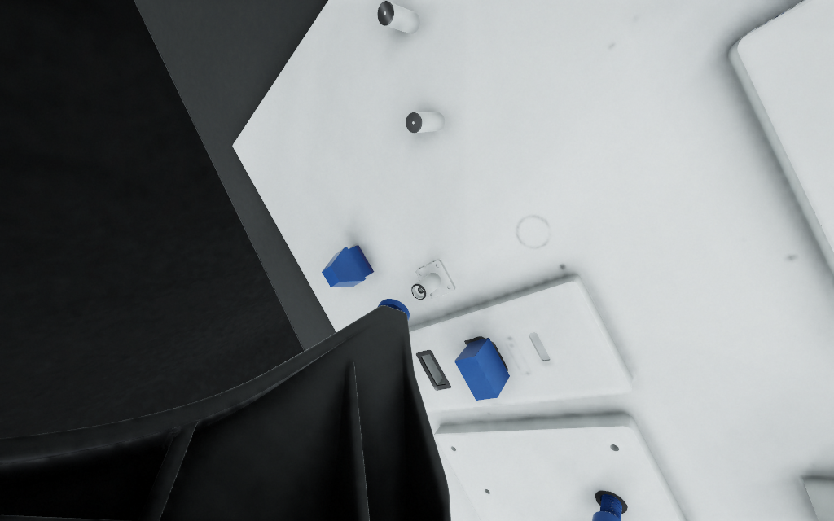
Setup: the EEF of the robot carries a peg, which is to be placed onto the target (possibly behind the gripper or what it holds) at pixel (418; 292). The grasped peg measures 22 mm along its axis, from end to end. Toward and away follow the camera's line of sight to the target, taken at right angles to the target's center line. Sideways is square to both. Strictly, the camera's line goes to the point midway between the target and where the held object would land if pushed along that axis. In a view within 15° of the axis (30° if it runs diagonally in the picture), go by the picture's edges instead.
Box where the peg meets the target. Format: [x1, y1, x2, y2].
[360, 260, 460, 360]
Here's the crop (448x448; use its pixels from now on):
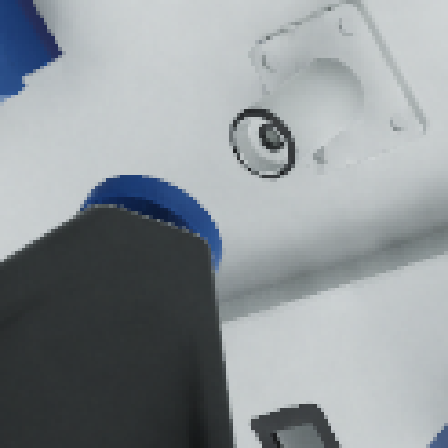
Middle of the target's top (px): (260,145)
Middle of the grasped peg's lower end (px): (154,229)
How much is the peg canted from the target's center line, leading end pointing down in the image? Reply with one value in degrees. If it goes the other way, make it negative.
-18
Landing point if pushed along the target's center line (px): (263,147)
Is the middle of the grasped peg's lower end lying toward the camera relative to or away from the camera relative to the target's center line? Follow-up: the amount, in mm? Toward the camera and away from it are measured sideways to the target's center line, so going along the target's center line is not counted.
0.2 mm toward
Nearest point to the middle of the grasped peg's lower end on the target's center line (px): (150,227)
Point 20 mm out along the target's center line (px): (151,226)
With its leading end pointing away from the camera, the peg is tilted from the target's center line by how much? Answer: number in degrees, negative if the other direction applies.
2
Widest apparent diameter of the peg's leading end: 149 px
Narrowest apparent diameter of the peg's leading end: 102 px
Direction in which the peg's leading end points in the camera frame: [0.31, -0.54, 0.79]
